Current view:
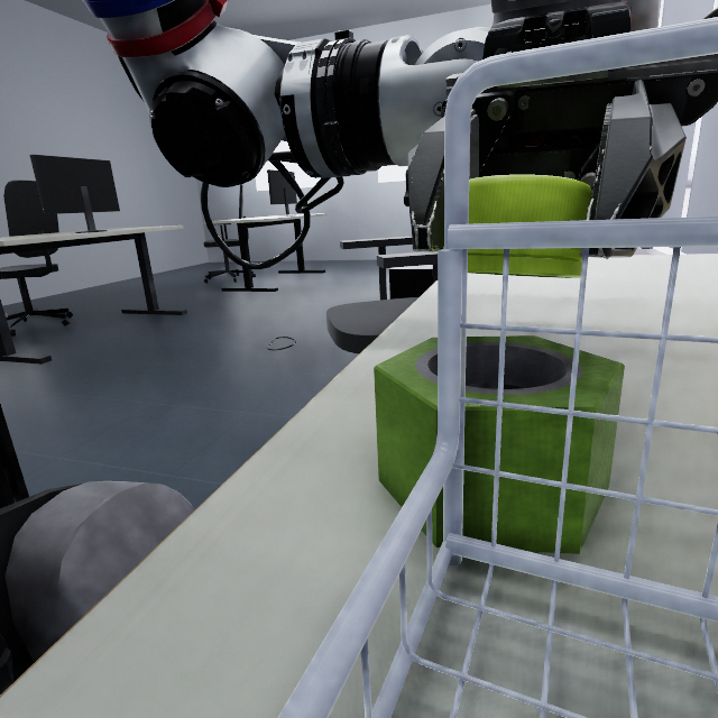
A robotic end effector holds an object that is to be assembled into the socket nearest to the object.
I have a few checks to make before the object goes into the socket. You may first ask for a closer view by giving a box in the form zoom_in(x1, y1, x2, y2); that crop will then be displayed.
zoom_in(370, 120, 670, 420)
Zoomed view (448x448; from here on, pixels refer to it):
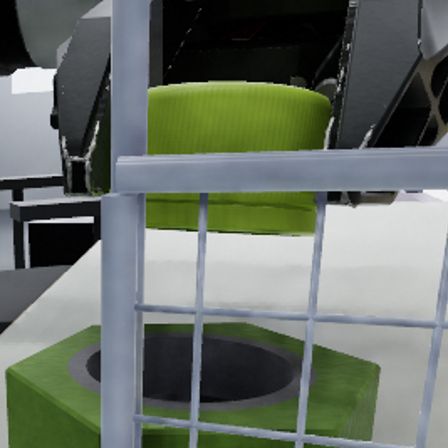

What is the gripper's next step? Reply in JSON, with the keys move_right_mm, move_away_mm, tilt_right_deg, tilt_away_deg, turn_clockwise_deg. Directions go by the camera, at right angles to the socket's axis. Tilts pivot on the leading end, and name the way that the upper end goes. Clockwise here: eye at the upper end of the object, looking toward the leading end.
{"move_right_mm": -2.3, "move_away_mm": 1.2, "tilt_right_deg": -4, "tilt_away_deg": -9, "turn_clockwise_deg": 0}

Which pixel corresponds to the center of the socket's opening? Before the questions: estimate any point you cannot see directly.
[186, 365]

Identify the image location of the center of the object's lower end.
[208, 231]

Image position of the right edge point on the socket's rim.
[294, 369]

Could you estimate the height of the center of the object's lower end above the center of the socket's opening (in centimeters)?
2.1

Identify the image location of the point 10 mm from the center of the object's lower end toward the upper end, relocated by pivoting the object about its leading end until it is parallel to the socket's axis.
[211, 160]

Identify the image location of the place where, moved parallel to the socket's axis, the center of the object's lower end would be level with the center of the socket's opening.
[201, 368]

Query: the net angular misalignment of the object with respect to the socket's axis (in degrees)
10
